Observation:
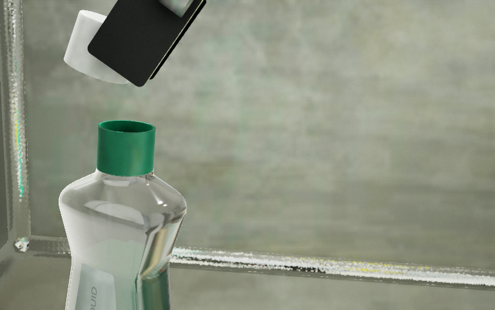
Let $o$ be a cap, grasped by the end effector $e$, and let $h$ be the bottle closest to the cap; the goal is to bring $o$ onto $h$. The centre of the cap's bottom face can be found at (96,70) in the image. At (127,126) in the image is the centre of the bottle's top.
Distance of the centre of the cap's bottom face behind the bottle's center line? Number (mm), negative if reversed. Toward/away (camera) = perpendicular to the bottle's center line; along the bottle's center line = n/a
9
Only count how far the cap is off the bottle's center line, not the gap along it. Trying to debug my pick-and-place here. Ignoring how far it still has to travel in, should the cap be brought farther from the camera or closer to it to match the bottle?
Closer
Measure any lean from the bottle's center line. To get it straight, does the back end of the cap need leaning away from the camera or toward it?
Away from the camera
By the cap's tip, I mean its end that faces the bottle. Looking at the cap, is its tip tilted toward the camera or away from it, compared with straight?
away
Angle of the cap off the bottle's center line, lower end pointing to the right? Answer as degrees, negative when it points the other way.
-16.4
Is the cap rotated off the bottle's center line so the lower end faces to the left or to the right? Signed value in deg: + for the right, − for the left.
-16.4
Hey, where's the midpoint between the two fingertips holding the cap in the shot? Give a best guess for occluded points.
(120,63)
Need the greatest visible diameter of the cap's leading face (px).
69 px
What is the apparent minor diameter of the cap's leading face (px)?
14 px
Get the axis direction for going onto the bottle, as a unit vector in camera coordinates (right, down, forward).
[-0.10, 0.96, 0.26]
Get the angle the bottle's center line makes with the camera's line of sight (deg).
77.2 degrees
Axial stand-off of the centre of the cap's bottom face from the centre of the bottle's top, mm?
18 mm
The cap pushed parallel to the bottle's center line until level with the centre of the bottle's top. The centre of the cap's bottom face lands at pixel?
(95,119)
